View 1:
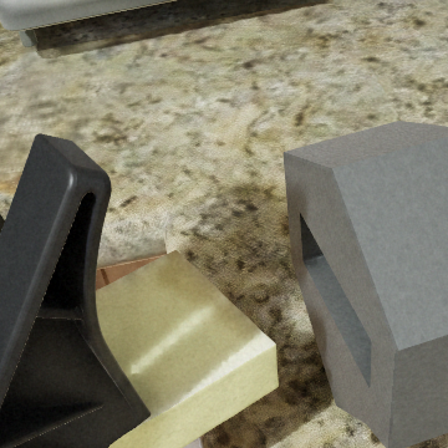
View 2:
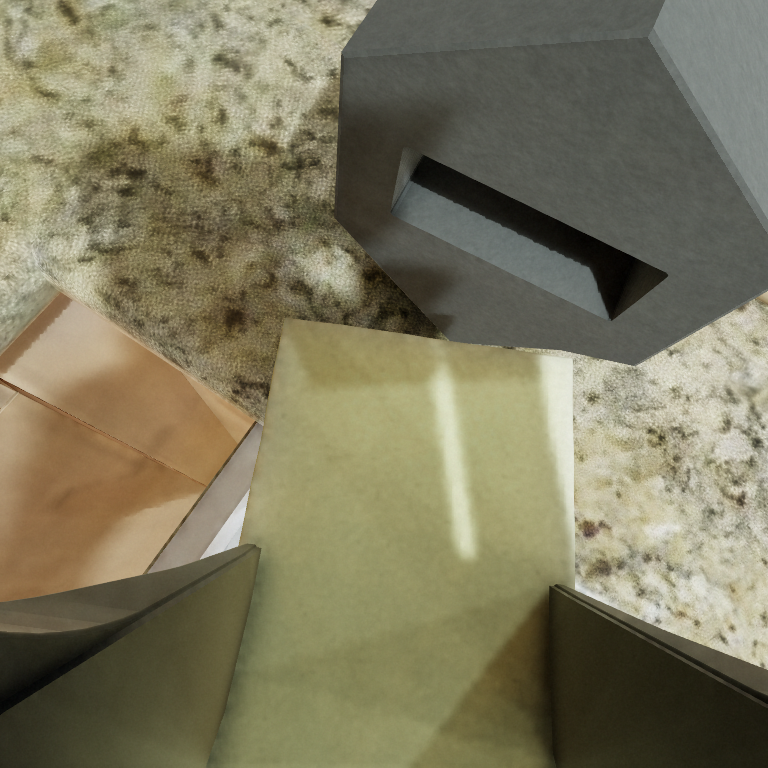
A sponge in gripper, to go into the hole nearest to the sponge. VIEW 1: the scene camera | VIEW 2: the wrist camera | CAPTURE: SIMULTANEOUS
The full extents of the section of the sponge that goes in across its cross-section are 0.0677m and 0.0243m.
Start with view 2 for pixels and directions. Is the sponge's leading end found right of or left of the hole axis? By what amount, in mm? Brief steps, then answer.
Leading end at [423, 356], hole at [516, 241]
Gap along the axis ≈ 41.4 mm
Pushed straight in, it lands at [485, 230]
Its miss has a component of 32.2 px left
Scale that way ≈ 3.7 px/mm
Offset = 32.2 / 3.7 = 8.7 mm
Final answer: 8.7 mm left
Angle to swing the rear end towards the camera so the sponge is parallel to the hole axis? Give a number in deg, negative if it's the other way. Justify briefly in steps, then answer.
If it were straight, the sponge would be seen about 68° from end-on
It's seen about 66° from end-on
Its rear end leans 68 - 66 = 2° closer to the camera, so its leading end points farther from the camera
Final answer: -2
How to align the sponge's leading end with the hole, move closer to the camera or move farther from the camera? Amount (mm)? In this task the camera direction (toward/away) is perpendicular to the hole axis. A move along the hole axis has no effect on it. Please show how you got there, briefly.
View 2: leading end at [423, 356], hole at [516, 241]
View 1: leading end at [226, 314], hole at [333, 296]
Let g be the gap along the axis, d the offset away from view 2's camera, and s the offset to the right in view 2
s ≈ -8.7 mm
In view 2 it looks 33.8 mm out along the axis: 0.8 g + 0.6 d + 0.02 s = 33.8
In view 1 it looks -5.6 mm across the axis (down is positive): 0.67 d + 0.74 s = -5.6
Solving: g = 41.5 mm, d = 1.3 mm
Final answer: 1.3 mm closer
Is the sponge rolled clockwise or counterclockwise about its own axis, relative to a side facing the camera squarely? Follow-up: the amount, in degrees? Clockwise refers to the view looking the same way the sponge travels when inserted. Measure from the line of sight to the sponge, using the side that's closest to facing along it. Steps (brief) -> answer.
Across its leading end, its midline runs from [288, 337] to [555, 375]
Square to the camera, that would run from [290, 343] to [559, 370]
So it's rolled about 6° clockwise
Final answer: 6 degrees clockwise
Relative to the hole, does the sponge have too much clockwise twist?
No.
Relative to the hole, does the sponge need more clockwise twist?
Yes.
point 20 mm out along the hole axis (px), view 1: [284, 311]
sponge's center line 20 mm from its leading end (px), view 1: [182, 338]
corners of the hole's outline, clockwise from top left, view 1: [299, 211], [371, 341], [370, 389], [302, 261]
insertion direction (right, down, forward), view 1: [0.94, -0.29, 0.16]
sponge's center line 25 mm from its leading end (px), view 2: [412, 454]
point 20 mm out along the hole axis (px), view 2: [488, 300]
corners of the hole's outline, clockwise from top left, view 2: [403, 145], [671, 275], [610, 322], [389, 213]
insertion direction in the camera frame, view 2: [0.43, -0.85, 0.30]
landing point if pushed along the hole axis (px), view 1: [325, 284]
